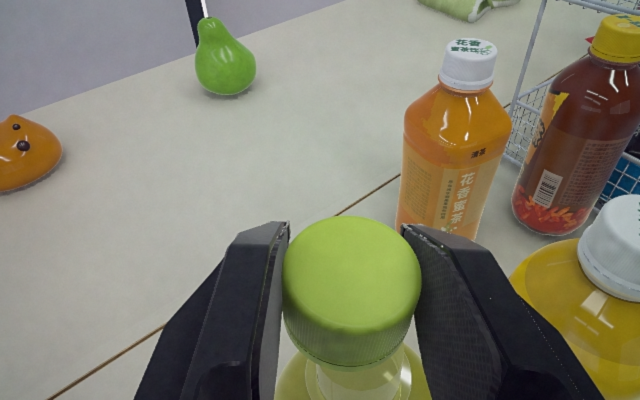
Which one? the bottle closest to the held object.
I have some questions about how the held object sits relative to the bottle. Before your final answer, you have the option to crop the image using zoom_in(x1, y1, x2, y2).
zoom_in(210, 170, 440, 400)
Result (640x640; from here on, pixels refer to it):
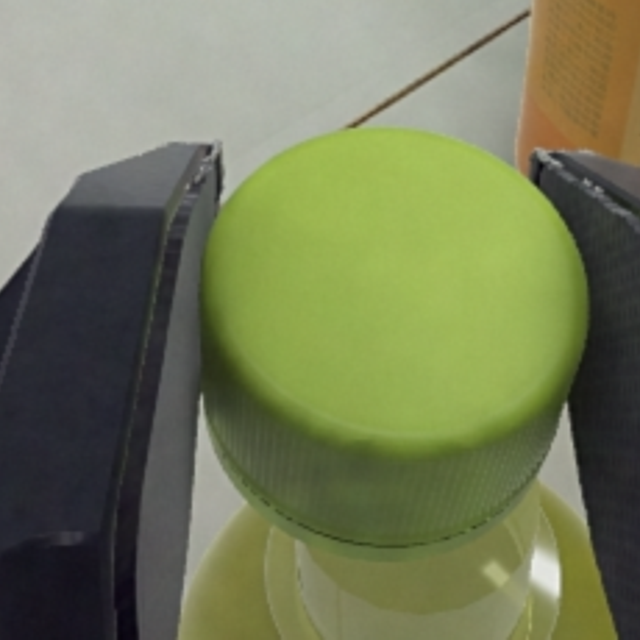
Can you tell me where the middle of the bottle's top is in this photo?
(415, 487)
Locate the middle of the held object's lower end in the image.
(377, 389)
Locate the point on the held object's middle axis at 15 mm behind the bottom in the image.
(391, 289)
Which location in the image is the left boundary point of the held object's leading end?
(204, 378)
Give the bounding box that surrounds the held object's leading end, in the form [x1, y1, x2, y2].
[202, 247, 551, 564]
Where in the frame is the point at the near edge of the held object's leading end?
(373, 563)
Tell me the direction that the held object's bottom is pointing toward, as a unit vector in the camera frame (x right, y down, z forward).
[-0.03, 0.69, 0.72]
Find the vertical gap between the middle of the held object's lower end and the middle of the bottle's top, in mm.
20.2 mm
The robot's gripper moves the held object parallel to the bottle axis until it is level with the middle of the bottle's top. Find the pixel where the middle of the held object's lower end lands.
(379, 503)
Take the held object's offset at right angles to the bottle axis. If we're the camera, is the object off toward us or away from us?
toward us
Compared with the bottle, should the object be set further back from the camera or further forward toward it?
Further back
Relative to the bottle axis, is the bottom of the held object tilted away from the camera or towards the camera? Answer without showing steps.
away
